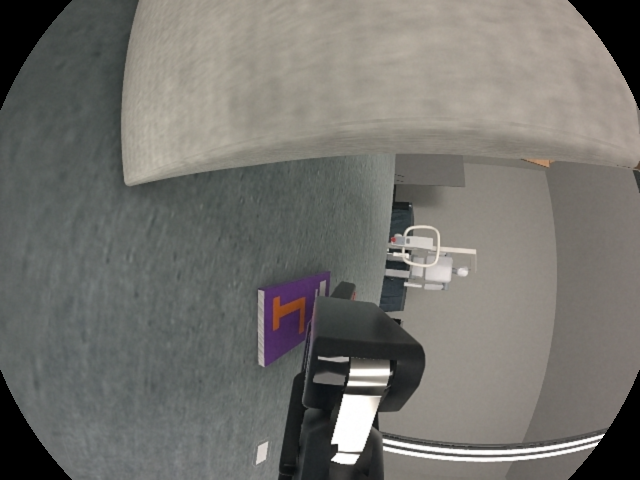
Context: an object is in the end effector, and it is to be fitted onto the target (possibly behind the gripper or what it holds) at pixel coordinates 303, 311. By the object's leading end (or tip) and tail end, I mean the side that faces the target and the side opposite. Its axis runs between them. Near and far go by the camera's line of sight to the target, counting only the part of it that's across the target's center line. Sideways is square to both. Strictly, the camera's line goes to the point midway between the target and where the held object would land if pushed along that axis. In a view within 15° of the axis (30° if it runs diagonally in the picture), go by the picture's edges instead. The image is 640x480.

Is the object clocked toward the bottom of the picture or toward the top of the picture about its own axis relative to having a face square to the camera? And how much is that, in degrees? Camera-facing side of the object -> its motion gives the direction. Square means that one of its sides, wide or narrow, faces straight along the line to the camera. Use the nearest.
Down, 27.1°
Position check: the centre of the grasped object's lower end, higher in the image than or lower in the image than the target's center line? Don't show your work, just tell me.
Lower
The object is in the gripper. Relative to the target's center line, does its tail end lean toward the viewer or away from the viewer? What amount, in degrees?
Away, 12.9°
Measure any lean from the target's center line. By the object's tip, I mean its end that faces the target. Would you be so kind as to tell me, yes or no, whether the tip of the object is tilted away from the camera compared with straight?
No
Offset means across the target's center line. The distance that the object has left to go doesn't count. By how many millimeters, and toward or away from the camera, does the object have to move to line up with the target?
5.4 mm toward the camera.
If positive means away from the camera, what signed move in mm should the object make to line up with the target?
-5.4 mm
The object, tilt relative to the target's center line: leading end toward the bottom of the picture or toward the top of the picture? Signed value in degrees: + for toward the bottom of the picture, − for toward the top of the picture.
-1.2
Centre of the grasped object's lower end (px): (322, 326)
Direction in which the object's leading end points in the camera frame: [-0.95, -0.18, 0.24]
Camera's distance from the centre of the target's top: 21.8 cm
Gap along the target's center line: 18.6 mm
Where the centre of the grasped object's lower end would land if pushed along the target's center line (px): (303, 321)
